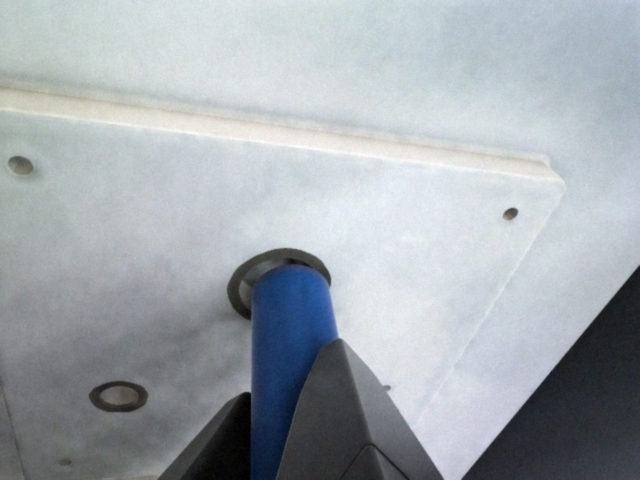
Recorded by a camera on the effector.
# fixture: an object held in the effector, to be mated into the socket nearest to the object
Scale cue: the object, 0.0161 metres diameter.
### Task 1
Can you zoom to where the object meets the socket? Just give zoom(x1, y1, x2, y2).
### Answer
zoom(120, 190, 400, 470)
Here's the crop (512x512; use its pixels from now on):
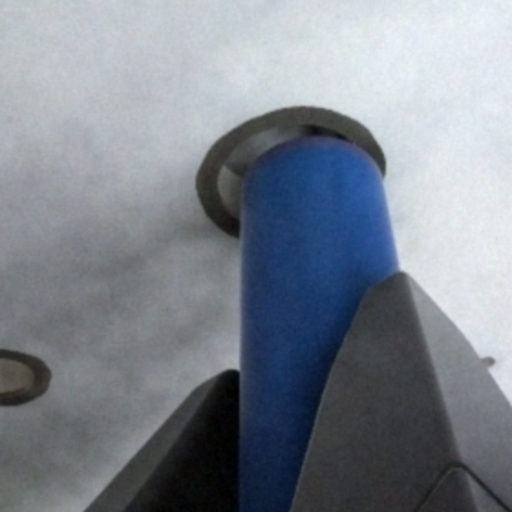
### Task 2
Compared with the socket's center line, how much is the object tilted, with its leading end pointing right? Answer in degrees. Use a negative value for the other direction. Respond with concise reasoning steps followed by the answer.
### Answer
Leading end at x=312, y=189
20 mm back along its center line: x=326, y=329
If it were straight, that would be at x=342, y=337
The difference has a component of 14.9 px left
At about 10.57 px/mm, that's 14.9 / 10.57 = 1.4 mm
Its rear end leans asin(1.4 / 20) = 4° that way, so its leading end points right
=> +4
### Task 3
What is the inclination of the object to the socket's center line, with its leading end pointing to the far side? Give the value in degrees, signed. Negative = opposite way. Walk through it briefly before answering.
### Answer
If it were straight, the object would be seen about 46° from end-on
It's seen about 41° from end-on
Its rear end leans 46 - 41 = 5° to the near side, so its leading end points to the far side
=> +5
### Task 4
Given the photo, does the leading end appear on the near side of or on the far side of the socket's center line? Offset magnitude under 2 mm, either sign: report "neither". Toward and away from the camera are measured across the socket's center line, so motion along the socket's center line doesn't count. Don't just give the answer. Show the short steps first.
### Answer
Leading end at x=312, y=189, socket at x=292, y=180
Gap along the axis ≈ 2.6 mm
Pushed straight in, it lands at x=309, y=173
Its miss has a component of 3.6 px to the near side
Scale that way ≈ 6.14 px/mm
Offset = 3.6 / 6.14 = 0.6 mm
=> neither
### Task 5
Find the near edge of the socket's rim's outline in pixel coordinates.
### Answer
x=281, y=125
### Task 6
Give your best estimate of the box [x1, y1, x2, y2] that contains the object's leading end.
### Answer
[240, 133, 382, 241]
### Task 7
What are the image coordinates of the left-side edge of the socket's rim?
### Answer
x=218, y=195
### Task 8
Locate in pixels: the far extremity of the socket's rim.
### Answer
x=302, y=229
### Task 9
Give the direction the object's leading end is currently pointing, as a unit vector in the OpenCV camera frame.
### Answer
[-0.11, -0.57, 0.81]
